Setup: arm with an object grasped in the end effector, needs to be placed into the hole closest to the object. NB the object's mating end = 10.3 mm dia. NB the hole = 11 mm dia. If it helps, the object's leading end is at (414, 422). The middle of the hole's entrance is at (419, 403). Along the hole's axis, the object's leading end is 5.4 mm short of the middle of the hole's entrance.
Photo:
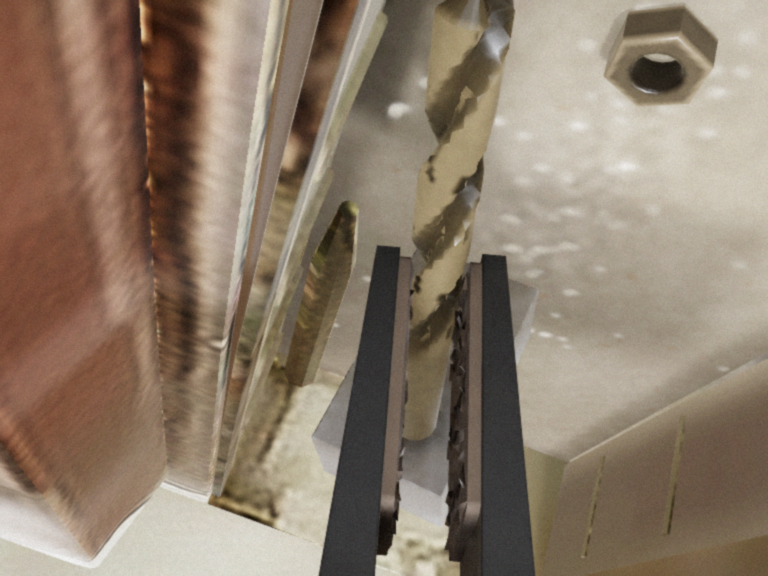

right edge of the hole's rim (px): (442, 402)
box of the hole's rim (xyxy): [397, 383, 442, 424]
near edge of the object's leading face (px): (416, 442)
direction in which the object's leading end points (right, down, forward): [-0.04, 0.59, 0.81]
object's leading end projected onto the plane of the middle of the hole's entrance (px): (415, 429)

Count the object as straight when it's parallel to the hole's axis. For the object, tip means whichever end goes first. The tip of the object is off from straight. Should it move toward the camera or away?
away

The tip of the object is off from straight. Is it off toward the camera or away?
toward

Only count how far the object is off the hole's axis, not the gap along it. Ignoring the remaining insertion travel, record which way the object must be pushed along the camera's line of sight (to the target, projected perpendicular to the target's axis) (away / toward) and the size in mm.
Away, 6.7 mm

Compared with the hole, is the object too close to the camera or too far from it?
Too close

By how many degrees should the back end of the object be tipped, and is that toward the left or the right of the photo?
6°, toward the left.

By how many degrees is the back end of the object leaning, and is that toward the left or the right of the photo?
6°, toward the right.

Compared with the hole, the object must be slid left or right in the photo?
Right

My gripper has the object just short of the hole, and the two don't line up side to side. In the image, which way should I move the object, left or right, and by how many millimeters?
Right, 1.6 mm
